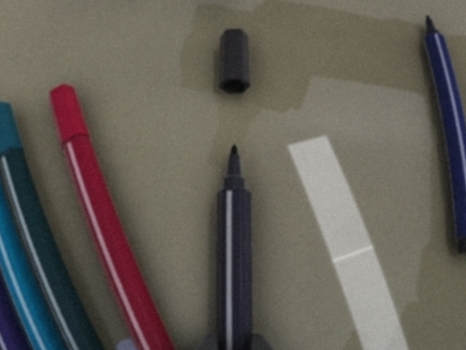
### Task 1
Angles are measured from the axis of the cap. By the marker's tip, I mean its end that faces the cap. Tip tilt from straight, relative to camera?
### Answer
2° away from the camera.
